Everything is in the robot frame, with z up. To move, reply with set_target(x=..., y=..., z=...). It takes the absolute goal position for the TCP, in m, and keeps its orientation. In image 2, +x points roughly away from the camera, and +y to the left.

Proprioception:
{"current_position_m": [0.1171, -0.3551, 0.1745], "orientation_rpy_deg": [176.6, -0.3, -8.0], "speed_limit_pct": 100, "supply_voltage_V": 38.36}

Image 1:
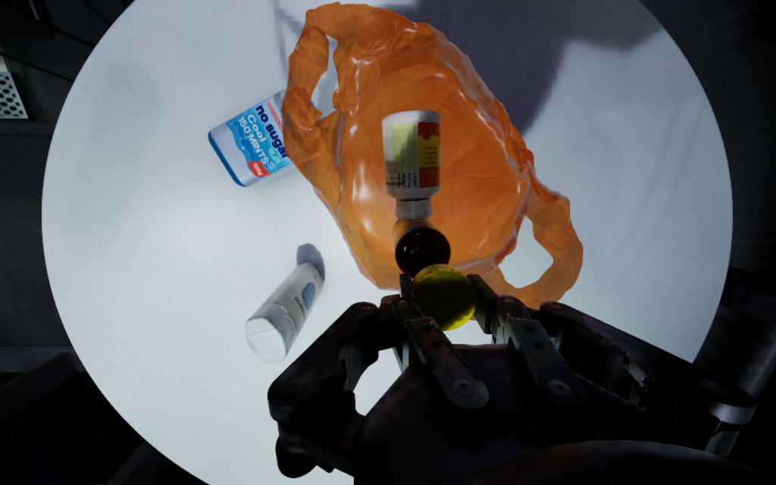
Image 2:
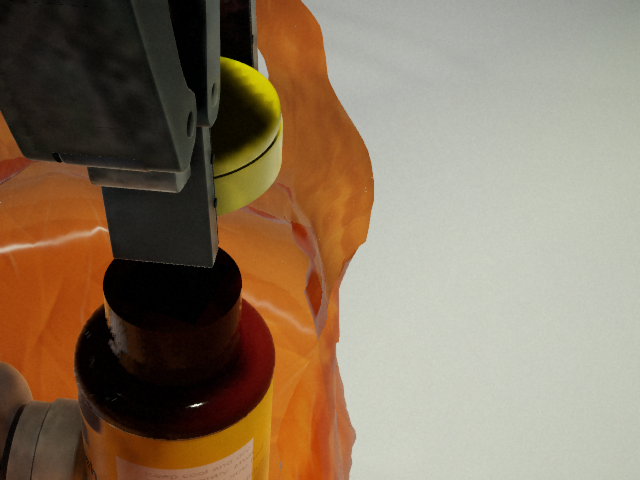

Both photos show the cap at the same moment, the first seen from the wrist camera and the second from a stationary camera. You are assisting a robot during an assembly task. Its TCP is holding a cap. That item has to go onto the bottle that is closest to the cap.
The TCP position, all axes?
[0.1171, -0.3551, 0.1745]
